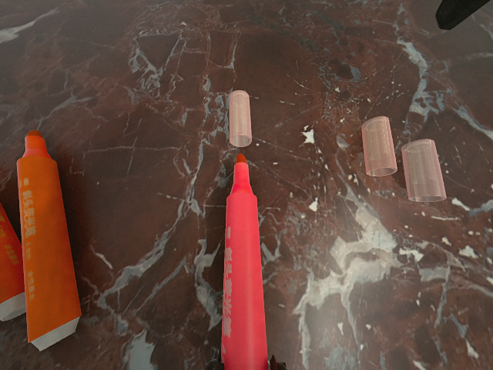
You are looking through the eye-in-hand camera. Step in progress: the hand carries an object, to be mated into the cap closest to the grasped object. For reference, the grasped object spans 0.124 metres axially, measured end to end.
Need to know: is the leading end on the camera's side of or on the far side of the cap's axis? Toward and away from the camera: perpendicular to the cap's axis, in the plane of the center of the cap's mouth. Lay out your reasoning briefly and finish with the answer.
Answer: Leading end at [241, 156], cap at [240, 141]
Gap along the axis ≈ 15.0 mm
Pushed straight in, it lands at [240, 133]
Its miss has a component of 7.7 px towards the camera
Scale that way ≈ 0.95 px/mm
Offset = 7.7 / 0.95 = 8.1 mm
=> camera's side

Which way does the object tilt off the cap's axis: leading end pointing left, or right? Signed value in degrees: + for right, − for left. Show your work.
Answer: Leading end at [241, 156]
50 mm back along its center line: [242, 251]
If it were straight, that would be at [244, 250]
The difference has a component of 1.8 px left
At about 2.24 px/mm, that's 1.8 / 2.24 = 0.8 mm
Its tail end leans asin(0.8 / 50) = 1° that way, so its leading end points right
=> 1

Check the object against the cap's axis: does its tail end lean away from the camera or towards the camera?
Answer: towards
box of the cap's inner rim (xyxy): [232, 136, 249, 146]
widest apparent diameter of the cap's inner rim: 17 px
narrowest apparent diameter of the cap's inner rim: 10 px
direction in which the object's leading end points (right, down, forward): [-0.03, -0.88, 0.46]
